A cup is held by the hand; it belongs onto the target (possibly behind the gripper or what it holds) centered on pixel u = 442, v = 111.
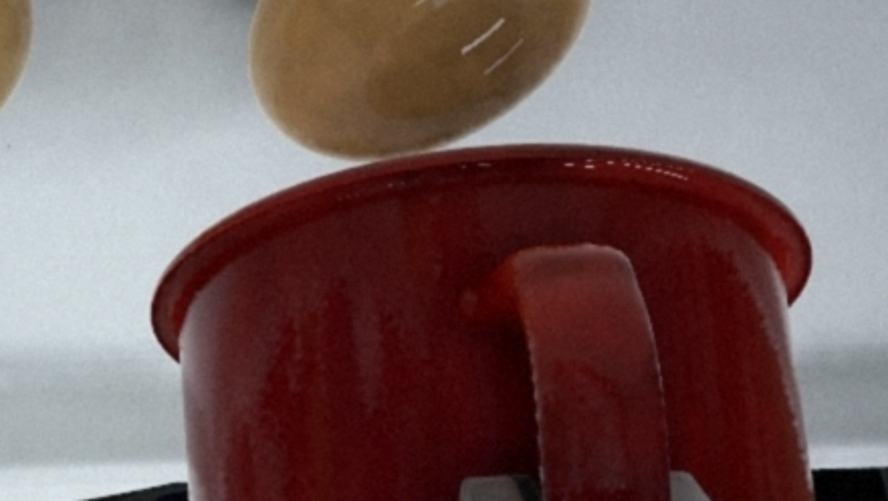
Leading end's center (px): (466, 288)
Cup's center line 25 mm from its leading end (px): (483, 453)
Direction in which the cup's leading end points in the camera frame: [-0.02, -0.92, 0.38]
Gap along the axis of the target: 34.9 mm
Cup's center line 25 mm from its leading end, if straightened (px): (489, 445)
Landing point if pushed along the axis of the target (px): (437, 96)

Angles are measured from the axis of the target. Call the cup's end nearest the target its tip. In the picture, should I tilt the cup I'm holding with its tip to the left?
Yes

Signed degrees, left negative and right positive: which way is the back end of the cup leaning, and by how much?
-2°

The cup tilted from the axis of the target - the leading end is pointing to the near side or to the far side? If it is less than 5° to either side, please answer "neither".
Near side

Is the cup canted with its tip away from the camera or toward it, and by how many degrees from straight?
Tip toward the camera, 7°

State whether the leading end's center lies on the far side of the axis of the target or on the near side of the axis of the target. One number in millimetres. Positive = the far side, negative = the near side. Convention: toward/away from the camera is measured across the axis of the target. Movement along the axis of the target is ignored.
-4.1

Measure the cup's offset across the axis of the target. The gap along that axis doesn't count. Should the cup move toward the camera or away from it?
away
